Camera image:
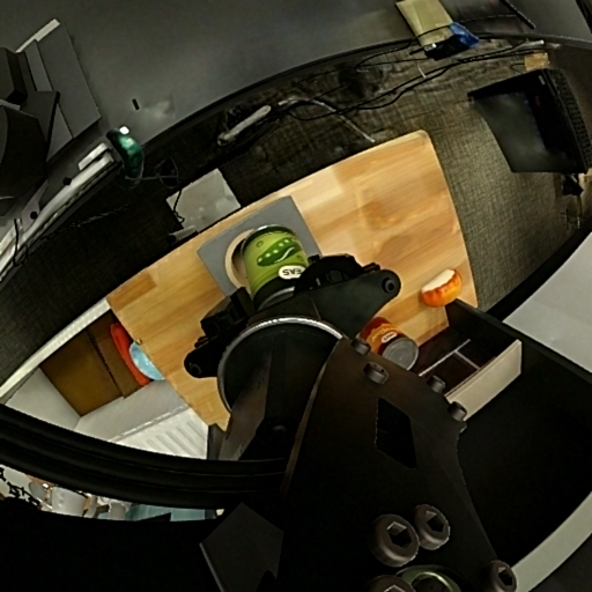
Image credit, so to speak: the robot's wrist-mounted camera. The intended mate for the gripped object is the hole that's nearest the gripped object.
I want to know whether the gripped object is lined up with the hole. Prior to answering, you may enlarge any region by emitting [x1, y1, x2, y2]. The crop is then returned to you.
[180, 160, 330, 310]
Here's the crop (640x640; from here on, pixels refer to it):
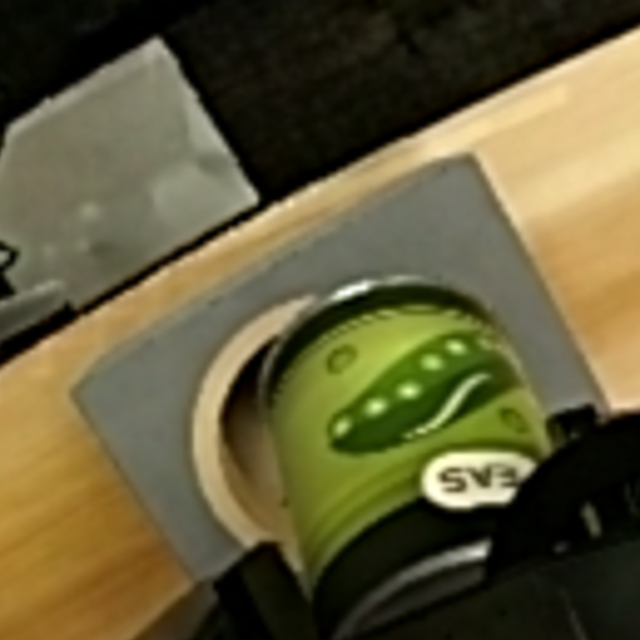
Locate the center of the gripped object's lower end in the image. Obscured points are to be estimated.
(384, 374)
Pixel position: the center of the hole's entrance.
(338, 437)
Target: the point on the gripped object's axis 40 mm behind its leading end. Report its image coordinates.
(443, 544)
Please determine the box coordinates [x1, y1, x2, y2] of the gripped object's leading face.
[259, 271, 507, 465]
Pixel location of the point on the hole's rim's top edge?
(335, 316)
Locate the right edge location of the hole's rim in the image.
(459, 432)
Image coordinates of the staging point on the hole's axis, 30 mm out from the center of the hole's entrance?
(352, 472)
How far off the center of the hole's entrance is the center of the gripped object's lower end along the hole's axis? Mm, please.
Unclear when looking along the axis: probably 1 to 25 mm. A side view would help.
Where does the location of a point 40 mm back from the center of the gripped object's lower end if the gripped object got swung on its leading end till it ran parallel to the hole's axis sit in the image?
(416, 413)
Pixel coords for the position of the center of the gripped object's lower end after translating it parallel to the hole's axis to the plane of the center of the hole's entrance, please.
(375, 362)
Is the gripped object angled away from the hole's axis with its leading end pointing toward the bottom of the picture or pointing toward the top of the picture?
Up
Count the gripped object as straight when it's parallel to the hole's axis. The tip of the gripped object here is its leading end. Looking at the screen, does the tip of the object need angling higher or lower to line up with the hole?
Lower
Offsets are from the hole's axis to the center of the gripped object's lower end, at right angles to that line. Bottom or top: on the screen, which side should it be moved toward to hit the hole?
bottom
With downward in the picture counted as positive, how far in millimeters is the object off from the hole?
-14.0 mm
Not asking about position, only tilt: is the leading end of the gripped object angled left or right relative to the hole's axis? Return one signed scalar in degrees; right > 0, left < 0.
-6.5
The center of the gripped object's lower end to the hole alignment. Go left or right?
Left
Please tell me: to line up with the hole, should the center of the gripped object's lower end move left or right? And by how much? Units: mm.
Left, 7.1 mm
